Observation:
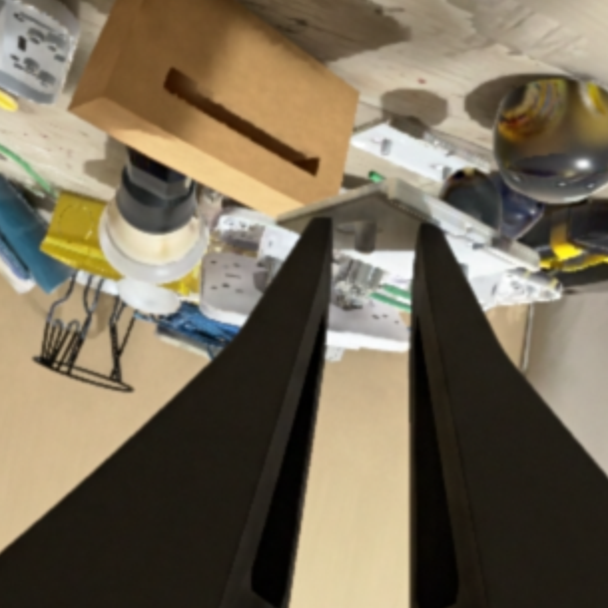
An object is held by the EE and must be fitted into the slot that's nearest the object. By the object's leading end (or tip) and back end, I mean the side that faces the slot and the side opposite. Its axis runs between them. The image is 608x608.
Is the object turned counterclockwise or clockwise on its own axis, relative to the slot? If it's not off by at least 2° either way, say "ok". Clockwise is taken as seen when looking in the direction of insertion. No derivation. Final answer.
ok

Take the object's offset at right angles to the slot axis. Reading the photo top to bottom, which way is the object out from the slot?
Toward the bottom

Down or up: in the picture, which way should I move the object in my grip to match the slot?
up

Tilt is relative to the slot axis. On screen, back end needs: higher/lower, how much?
Lower, 9°

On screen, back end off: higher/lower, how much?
Higher, 9°

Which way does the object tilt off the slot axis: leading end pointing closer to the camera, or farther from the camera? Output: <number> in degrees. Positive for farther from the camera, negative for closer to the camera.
0
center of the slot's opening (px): (248, 126)
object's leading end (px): (360, 256)
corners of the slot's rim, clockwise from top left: (170, 65), (320, 157), (316, 177), (162, 88)
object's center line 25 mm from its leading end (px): (470, 229)
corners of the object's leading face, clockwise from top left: (276, 215), (427, 278), (427, 286), (275, 225)
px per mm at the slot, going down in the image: 4.4
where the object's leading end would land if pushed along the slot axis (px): (261, 255)
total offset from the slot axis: 29.1 mm
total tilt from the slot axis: 9°
